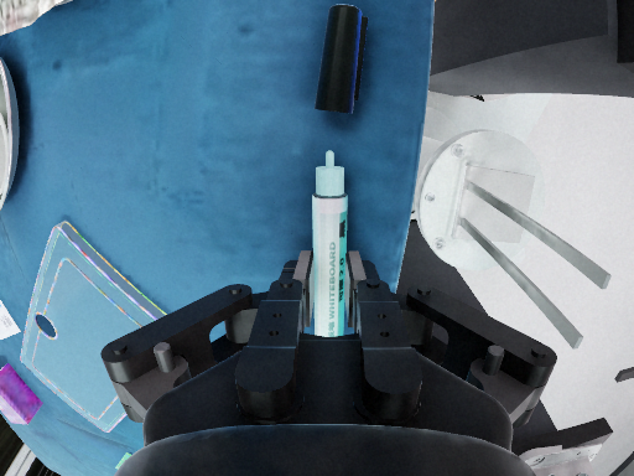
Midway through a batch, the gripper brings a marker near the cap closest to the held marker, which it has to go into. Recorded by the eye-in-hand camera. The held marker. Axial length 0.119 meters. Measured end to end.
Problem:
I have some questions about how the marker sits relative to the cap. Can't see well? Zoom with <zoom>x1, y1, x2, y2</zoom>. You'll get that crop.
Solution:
<zoom>220, 60, 420, 260</zoom>
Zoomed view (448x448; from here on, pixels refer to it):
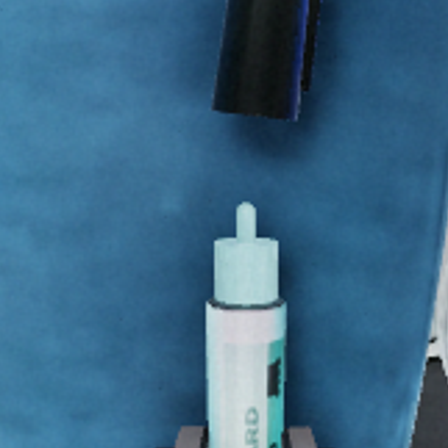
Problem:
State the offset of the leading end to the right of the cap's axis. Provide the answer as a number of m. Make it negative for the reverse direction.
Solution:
0.0005
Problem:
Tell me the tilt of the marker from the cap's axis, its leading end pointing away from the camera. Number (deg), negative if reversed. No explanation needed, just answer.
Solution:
1
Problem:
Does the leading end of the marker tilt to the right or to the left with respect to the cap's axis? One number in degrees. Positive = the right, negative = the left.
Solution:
-7
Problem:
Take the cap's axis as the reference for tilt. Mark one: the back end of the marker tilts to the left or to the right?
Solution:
right
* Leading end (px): [245, 202]
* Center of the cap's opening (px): [253, 116]
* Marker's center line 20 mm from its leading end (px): [246, 301]
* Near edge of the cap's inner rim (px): [253, 115]
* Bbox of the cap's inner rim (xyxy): [217, 111, 290, 120]
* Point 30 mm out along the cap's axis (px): [235, 267]
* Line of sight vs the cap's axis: 90°
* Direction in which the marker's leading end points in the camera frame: [-0.01, -0.93, -0.36]
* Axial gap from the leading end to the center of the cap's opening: 0.0172 m
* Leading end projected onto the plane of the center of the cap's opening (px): [256, 116]
